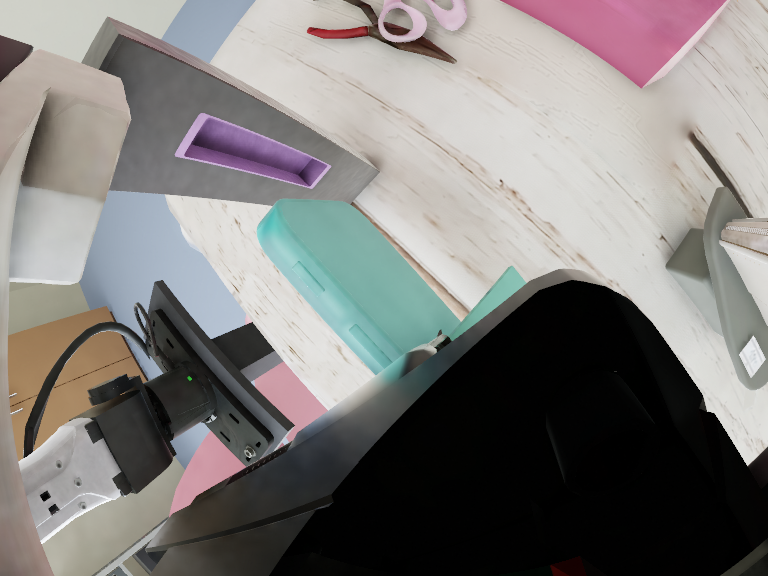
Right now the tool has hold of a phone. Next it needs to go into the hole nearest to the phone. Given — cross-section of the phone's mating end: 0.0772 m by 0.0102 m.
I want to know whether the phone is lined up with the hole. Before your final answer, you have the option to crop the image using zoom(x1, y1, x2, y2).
zoom(70, 60, 500, 490)
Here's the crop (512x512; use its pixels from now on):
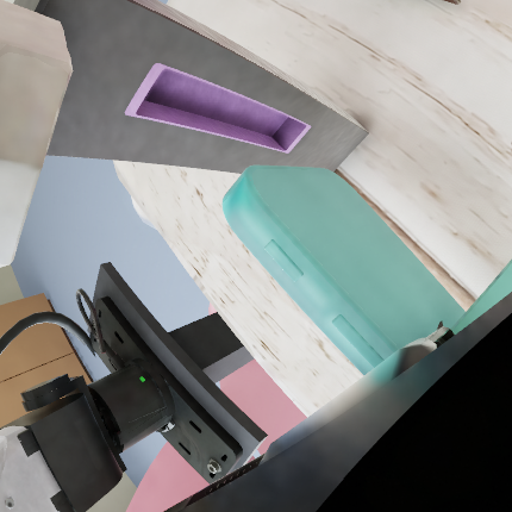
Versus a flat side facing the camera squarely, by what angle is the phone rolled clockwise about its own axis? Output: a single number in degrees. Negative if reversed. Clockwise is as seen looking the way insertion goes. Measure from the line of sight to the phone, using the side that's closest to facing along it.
-18
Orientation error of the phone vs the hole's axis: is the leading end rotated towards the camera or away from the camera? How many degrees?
Towards, 7°
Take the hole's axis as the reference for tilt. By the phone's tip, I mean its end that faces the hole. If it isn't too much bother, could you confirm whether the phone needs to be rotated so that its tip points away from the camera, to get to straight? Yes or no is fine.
Yes
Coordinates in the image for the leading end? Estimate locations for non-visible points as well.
(286, 177)
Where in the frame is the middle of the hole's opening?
(240, 118)
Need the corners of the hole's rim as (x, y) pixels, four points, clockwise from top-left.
(164, 66), (307, 125), (285, 151), (134, 114)
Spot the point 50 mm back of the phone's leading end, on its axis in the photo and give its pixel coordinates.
(396, 297)
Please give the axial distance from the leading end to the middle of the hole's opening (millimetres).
27 mm
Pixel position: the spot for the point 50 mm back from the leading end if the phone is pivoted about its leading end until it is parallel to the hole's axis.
(397, 297)
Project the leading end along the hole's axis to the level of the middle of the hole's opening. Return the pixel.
(237, 123)
